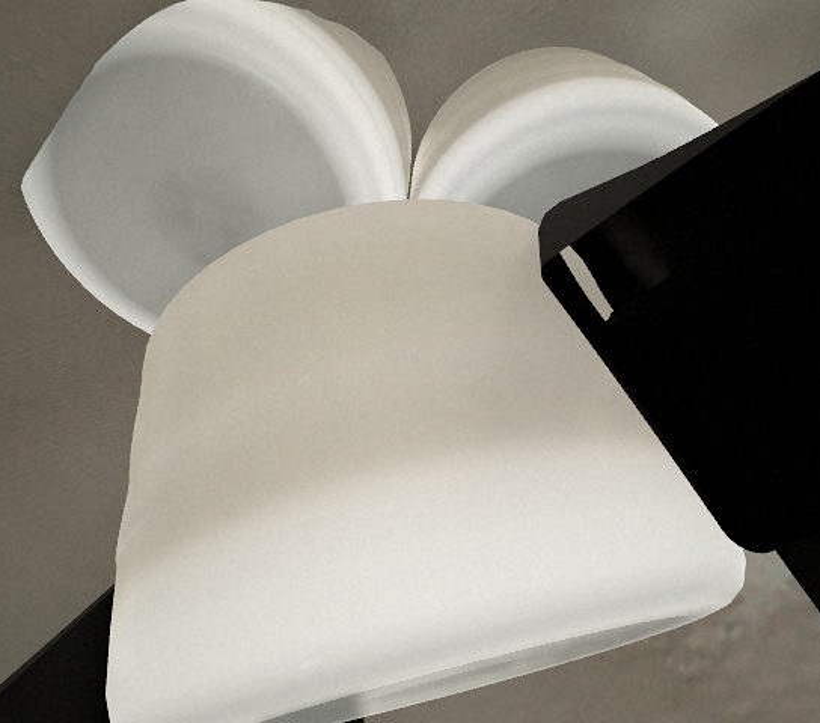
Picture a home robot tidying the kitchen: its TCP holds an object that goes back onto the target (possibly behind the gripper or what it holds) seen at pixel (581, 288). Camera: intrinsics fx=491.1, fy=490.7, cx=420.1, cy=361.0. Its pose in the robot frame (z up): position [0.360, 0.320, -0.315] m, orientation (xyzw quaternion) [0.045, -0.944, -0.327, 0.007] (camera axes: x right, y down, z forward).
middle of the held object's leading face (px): (389,385)
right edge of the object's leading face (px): (598,319)
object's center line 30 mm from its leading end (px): (448,660)
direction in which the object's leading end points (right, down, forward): [-0.21, -0.79, 0.58]
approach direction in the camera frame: [0.02, -0.62, 0.79]
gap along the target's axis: 19 mm
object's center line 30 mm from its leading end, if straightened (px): (362,643)
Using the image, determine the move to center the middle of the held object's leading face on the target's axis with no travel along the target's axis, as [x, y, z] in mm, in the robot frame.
[-27.3, -5.9, 0.0]
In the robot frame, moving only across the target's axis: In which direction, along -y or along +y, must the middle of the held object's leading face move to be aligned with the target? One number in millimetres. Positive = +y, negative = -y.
-6
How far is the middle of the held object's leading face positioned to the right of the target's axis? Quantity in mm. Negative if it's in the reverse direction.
-28
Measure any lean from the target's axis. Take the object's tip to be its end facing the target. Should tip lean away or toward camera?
away
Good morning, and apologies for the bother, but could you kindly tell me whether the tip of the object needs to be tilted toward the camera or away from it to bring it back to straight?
Away
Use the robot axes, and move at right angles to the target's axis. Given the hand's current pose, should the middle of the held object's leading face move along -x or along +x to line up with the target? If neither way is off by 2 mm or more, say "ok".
-x
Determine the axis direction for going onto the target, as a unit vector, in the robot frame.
[0.00, 0.00, -1.00]
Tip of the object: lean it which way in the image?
Right
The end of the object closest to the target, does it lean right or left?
It leans left.
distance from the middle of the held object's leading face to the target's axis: 28 mm
